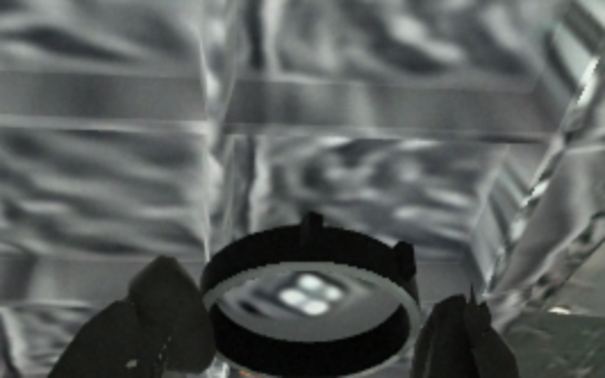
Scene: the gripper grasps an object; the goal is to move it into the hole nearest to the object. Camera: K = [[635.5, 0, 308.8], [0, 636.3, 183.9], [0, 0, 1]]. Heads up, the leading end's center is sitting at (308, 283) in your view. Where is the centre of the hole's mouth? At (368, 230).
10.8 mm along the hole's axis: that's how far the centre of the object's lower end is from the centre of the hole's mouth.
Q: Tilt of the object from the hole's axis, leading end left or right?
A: Right
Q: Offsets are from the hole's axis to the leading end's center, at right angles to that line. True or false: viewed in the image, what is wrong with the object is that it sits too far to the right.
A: False
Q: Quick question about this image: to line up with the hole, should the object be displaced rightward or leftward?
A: It should be displaced rightward.
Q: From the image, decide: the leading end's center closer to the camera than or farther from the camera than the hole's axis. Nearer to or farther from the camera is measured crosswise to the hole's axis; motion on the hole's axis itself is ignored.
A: Farther
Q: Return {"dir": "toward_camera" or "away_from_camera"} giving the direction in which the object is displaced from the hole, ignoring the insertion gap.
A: {"dir": "away_from_camera"}
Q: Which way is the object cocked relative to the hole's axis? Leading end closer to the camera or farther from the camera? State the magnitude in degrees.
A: 1° closer
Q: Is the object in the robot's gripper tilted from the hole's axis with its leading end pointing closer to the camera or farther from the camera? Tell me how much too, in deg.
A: 1° closer
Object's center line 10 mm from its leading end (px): (308, 323)
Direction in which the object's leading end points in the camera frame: [0.01, -0.72, 0.69]
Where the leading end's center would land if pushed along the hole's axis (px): (305, 245)
